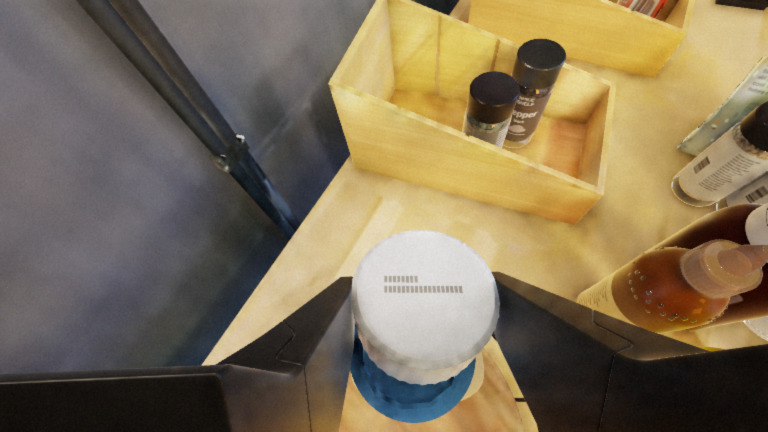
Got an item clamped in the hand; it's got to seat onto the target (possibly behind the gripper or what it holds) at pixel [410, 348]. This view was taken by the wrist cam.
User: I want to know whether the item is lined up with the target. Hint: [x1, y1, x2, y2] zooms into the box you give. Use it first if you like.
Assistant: [290, 162, 560, 432]
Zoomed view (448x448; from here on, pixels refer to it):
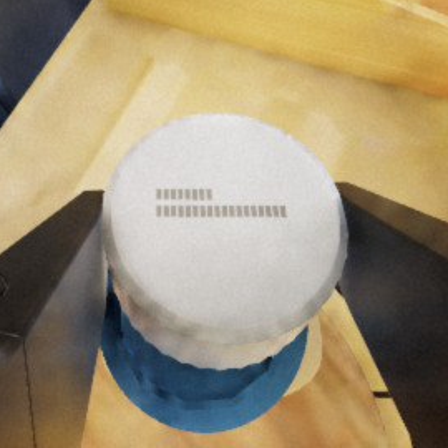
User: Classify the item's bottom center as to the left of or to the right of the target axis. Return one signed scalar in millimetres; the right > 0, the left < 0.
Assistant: 3.1
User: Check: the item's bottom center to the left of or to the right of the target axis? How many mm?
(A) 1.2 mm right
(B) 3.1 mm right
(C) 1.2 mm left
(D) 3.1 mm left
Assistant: B
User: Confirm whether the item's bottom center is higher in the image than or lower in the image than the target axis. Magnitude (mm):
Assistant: higher, 9.3 mm
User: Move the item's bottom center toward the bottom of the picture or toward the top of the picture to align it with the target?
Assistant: down
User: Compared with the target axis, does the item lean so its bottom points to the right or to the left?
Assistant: left
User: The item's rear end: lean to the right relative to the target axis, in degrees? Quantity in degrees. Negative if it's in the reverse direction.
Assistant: 6
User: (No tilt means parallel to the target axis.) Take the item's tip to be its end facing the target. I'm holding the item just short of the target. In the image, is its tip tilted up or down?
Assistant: Down
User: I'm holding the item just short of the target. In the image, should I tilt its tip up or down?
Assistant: Up
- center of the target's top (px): (200, 310)
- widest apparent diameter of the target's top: 190 px
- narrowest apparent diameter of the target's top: 175 px
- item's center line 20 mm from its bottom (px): (223, 214)
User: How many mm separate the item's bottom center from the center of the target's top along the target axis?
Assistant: Unclear when looking along the axis: about 2 to 15 mm. A side view would help.
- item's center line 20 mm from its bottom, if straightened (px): (212, 235)
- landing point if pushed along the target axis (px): (213, 261)
